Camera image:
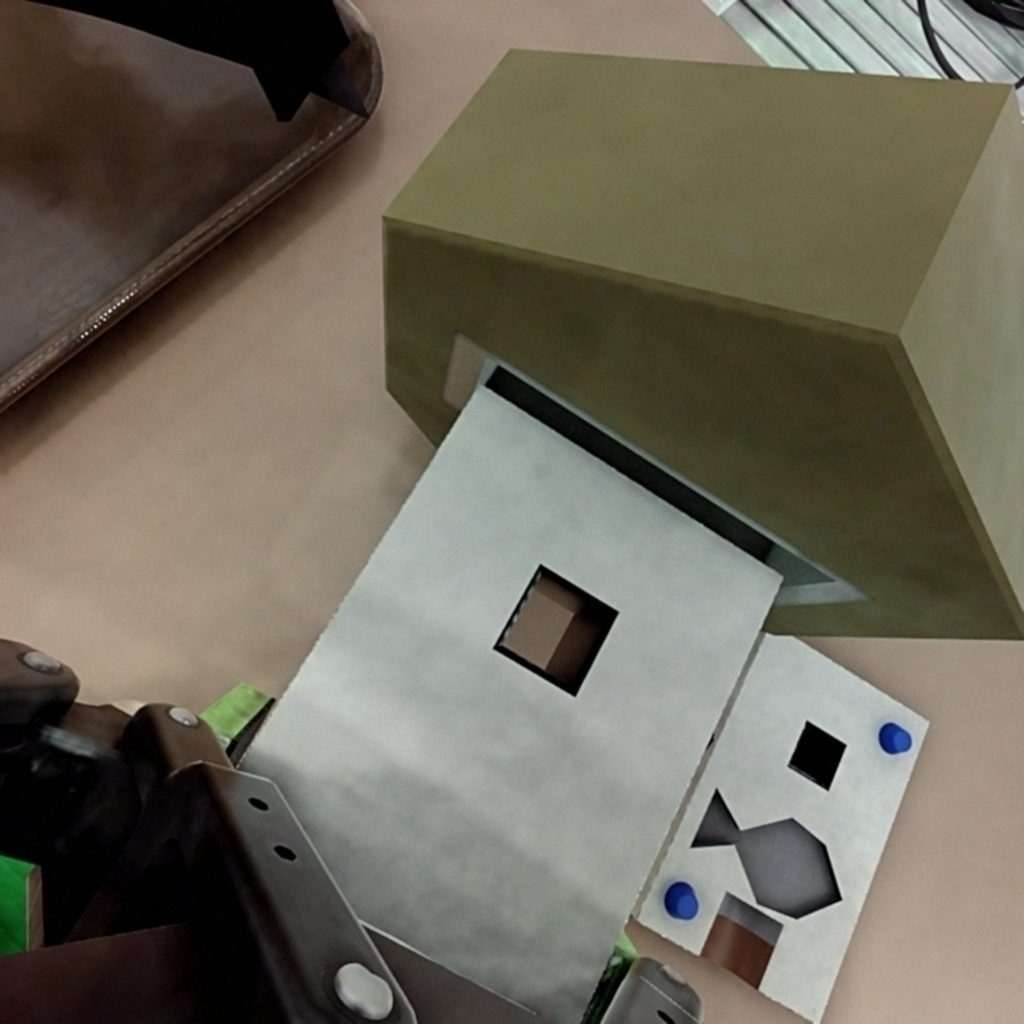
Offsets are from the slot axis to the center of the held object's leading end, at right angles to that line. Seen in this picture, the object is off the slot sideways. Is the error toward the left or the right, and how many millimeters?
Toward the left, 3 mm

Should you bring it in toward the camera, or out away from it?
In toward the camera

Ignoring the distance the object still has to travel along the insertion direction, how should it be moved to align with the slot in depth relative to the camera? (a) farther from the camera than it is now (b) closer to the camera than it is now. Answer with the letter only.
b

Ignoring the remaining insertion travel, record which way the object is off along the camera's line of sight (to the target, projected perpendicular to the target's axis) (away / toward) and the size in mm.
Away, 4 mm

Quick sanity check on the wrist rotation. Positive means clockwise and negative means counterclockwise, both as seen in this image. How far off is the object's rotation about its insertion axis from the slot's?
2°
